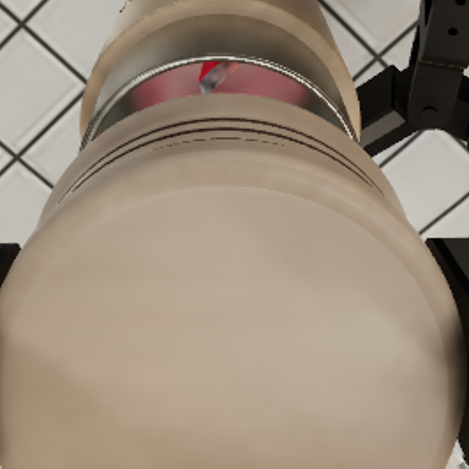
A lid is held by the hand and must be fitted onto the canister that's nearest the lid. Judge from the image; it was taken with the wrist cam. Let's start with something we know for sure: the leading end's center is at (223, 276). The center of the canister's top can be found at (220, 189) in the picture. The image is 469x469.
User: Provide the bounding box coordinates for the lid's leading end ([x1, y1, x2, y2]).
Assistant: [32, 92, 412, 447]

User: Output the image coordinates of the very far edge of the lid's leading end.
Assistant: (223, 448)

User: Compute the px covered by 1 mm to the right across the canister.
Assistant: 5.1

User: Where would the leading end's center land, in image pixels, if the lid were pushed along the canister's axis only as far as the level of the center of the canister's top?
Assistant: (222, 208)

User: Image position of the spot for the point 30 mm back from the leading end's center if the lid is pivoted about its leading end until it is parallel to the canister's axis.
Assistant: (224, 420)

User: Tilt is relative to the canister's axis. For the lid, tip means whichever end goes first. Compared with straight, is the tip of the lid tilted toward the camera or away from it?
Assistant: The tip is tilted 8° away from the camera.

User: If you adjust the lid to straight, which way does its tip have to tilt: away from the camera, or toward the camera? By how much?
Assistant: Toward the camera, 8 degrees

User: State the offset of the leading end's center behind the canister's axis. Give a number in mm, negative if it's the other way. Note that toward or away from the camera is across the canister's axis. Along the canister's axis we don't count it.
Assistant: +4.2
